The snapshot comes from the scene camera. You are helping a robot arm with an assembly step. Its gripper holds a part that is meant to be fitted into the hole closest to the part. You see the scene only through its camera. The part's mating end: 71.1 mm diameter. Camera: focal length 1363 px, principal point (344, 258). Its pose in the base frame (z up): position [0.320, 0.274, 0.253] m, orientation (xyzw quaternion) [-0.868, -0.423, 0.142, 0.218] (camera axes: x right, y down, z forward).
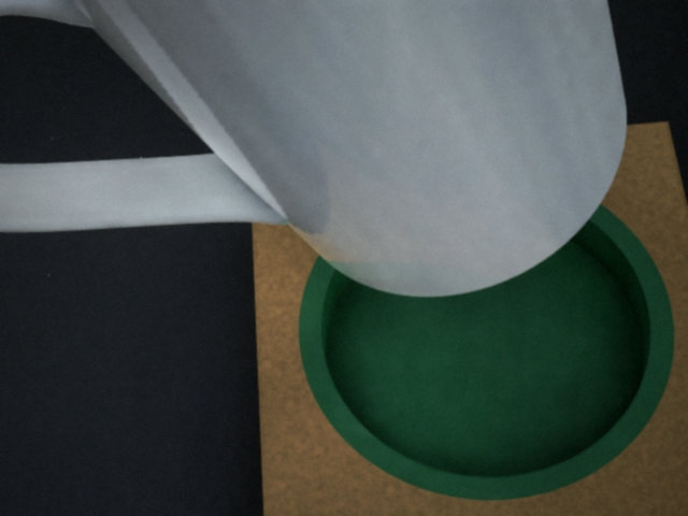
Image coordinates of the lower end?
(452, 143)
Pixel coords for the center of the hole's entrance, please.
(484, 322)
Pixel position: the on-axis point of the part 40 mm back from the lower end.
(388, 21)
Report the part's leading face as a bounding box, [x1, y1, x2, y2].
[291, 3, 627, 299]
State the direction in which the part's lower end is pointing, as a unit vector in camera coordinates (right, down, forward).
[0.35, 0.46, 0.82]
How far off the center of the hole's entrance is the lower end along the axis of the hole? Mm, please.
45 mm
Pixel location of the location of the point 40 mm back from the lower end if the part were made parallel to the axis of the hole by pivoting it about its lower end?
(454, 11)
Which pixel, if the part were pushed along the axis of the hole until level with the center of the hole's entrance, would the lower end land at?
(451, 255)
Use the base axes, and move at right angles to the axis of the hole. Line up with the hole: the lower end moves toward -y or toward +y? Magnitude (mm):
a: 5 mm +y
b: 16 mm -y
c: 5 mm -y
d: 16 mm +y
c
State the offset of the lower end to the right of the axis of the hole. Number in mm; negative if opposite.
-8
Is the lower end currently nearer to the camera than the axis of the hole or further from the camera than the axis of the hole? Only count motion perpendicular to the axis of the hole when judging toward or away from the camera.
further
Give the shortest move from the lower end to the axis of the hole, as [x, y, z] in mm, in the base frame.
[17.7, -5.2, 0.0]
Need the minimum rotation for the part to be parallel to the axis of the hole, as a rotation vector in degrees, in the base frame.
[-14, 10, 0]
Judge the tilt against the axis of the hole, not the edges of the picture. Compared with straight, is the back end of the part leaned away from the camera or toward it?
Toward the camera
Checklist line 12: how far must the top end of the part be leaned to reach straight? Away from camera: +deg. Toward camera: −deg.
2°
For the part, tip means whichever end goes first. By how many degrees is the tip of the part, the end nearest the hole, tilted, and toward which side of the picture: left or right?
17° to the right
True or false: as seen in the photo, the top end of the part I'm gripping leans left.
True
